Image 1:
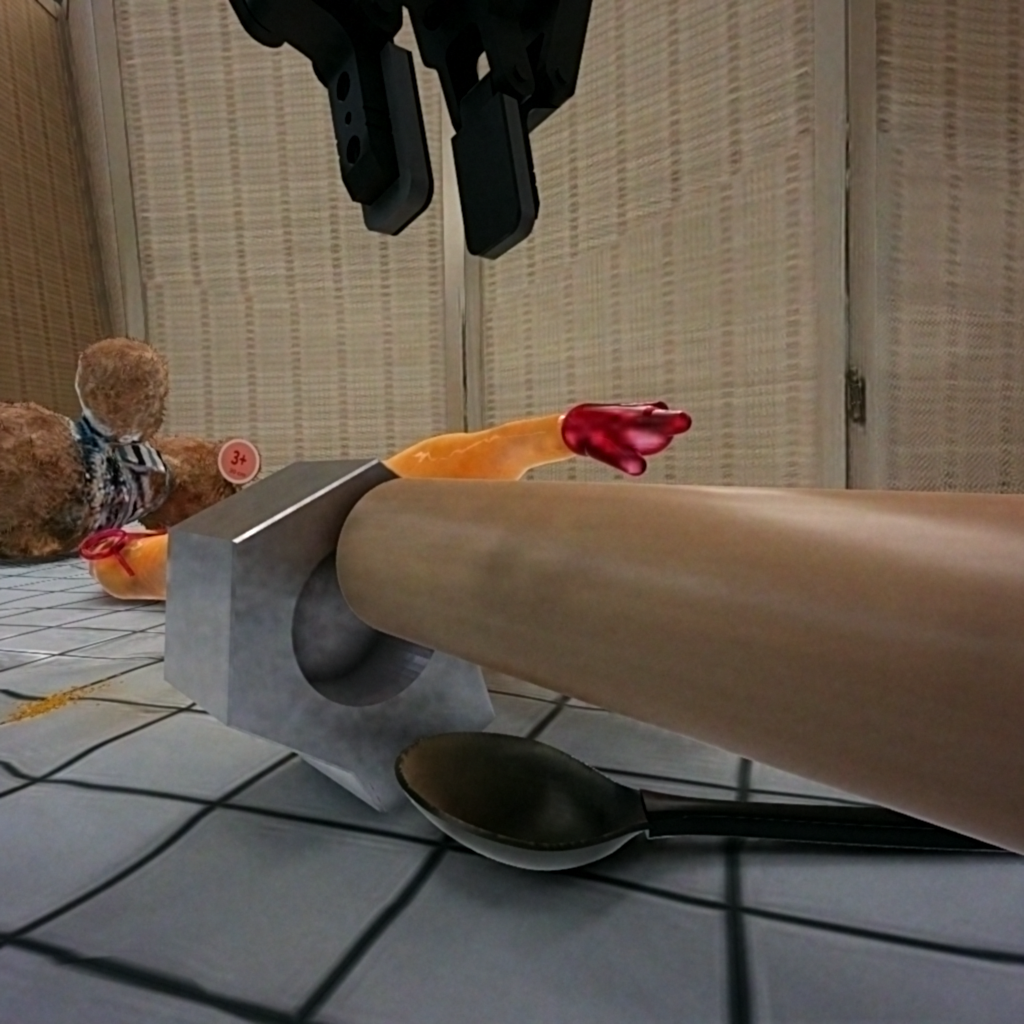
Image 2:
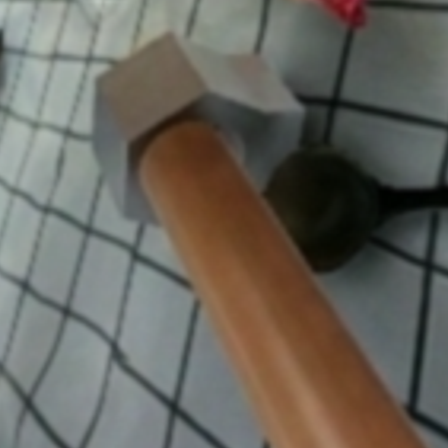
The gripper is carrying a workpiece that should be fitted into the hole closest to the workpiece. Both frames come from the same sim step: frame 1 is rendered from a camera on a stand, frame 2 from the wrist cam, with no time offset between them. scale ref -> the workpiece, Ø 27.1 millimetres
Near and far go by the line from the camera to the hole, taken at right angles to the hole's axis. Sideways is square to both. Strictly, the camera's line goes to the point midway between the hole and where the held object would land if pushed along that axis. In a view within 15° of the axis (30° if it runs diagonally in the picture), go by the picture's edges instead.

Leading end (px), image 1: [404, 554]
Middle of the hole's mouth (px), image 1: [373, 620]
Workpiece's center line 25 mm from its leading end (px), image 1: [497, 571]
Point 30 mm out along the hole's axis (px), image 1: [481, 651]
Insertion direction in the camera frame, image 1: [-0.67, -0.04, 0.74]
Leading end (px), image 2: [181, 158]
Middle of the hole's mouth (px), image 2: [200, 166]
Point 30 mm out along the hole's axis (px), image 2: [241, 237]
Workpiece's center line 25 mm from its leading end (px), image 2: [215, 218]
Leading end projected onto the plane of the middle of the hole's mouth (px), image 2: [176, 149]
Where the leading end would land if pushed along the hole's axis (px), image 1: [390, 552]
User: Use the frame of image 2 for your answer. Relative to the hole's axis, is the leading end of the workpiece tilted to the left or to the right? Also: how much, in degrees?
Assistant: 0°
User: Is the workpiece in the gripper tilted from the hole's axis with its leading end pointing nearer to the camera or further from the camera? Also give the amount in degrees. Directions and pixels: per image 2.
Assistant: 1° nearer
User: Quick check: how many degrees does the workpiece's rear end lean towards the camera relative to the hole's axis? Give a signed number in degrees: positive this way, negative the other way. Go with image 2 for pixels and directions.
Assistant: -1
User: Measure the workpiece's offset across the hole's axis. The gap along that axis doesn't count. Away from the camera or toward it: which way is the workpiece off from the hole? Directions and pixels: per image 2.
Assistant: toward
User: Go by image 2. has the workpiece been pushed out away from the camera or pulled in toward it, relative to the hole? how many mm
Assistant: pulled in toward the camera, 11.6 mm
